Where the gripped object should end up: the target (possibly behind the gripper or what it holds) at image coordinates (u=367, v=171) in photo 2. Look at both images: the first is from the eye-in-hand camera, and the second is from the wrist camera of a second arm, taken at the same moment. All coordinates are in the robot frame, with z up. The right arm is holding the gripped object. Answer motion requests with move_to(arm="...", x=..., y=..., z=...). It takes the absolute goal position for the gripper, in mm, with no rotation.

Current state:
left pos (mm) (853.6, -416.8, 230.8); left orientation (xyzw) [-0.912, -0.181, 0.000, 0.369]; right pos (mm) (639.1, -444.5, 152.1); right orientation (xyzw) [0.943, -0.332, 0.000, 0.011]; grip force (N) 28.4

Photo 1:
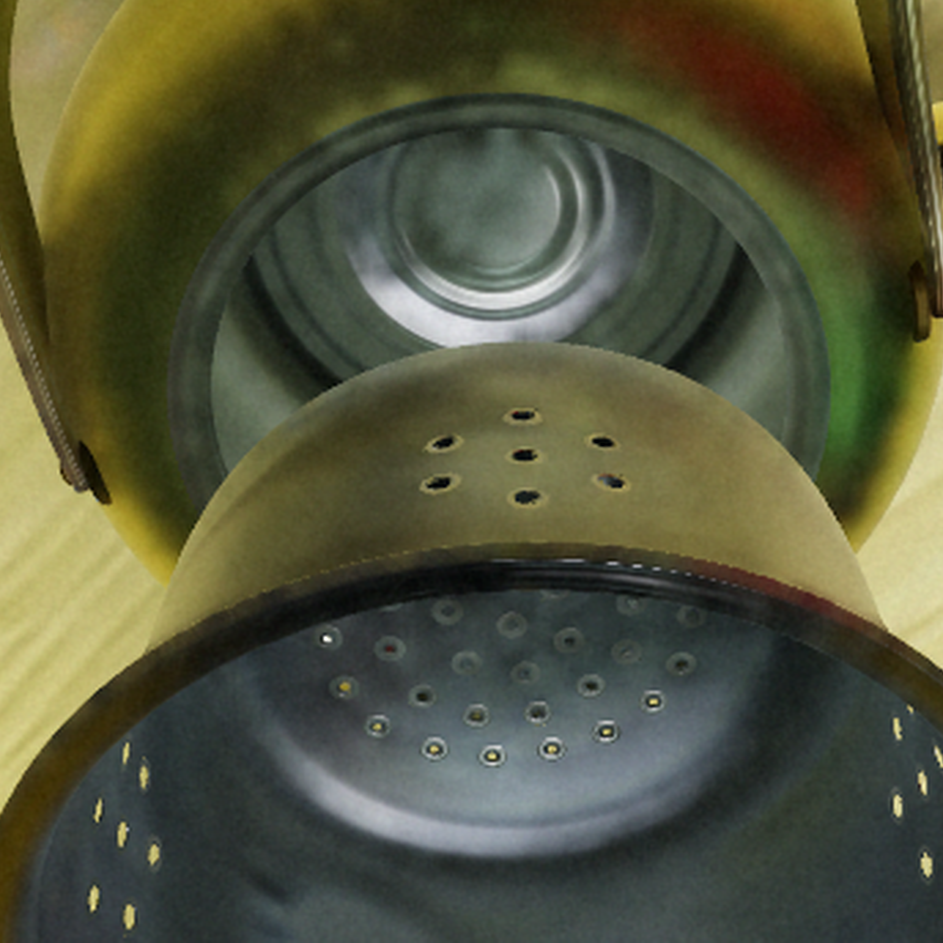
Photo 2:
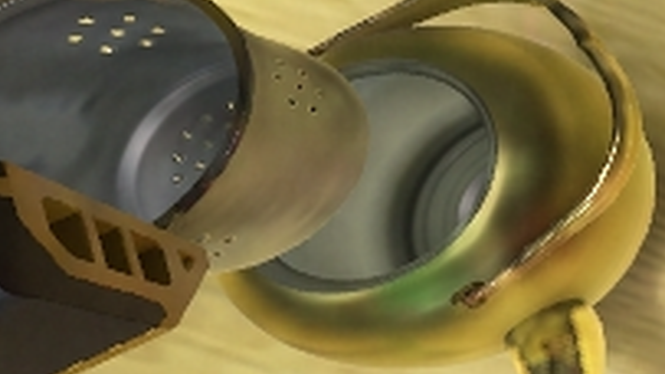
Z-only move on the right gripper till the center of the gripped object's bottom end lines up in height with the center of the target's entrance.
move_to(arm="right", x=639.1, y=-444.5, z=121.0)

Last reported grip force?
28.4 N
